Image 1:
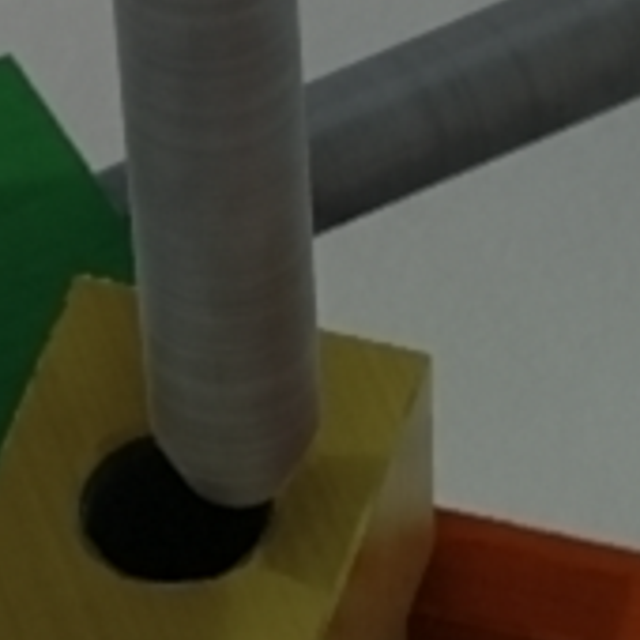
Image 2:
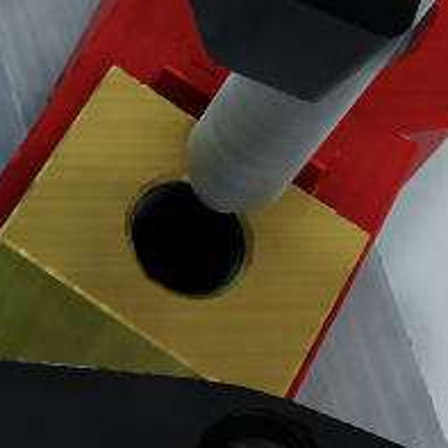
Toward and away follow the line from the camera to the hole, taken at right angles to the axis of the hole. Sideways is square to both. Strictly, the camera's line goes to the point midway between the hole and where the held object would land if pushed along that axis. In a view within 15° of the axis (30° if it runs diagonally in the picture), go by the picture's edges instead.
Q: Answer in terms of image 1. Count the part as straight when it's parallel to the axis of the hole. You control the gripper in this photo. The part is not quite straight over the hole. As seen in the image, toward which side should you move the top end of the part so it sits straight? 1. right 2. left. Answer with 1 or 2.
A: 1
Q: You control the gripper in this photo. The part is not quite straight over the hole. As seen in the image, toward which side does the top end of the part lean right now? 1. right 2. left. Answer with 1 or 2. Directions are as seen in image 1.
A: 2
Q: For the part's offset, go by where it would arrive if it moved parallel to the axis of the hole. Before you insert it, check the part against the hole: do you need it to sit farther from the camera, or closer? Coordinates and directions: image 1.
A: Farther
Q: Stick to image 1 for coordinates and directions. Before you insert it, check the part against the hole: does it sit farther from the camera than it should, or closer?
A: Closer
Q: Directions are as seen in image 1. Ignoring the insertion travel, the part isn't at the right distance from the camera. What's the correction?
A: Move it farther from the camera.
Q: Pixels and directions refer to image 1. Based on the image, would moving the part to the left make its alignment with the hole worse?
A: No
